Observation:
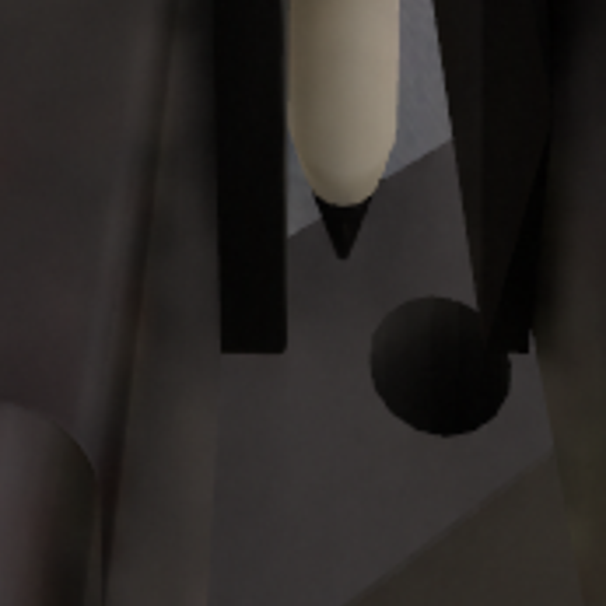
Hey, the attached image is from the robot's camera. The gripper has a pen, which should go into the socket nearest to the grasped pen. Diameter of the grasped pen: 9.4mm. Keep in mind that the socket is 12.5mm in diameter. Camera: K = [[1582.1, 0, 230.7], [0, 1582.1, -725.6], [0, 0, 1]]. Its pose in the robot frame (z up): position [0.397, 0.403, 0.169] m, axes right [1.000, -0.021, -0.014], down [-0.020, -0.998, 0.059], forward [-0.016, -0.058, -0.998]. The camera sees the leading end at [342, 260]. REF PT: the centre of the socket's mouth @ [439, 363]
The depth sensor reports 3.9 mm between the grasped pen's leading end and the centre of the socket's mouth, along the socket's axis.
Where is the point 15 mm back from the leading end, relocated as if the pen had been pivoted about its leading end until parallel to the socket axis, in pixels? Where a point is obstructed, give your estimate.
[342, 139]
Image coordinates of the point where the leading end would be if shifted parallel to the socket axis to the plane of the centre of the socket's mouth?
[342, 290]
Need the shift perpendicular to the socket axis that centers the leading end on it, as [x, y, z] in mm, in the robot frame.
[8.3, -2.0, 6.7]
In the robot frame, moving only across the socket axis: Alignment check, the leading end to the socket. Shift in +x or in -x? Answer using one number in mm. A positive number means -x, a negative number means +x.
-8
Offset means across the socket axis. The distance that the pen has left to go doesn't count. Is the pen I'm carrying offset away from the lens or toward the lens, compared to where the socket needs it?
It's offset away from the lens.
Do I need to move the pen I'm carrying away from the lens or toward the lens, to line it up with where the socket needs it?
I need to move it toward the lens.
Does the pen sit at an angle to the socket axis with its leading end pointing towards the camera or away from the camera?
away
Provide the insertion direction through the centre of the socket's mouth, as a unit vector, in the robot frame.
[0.00, -0.96, -0.29]
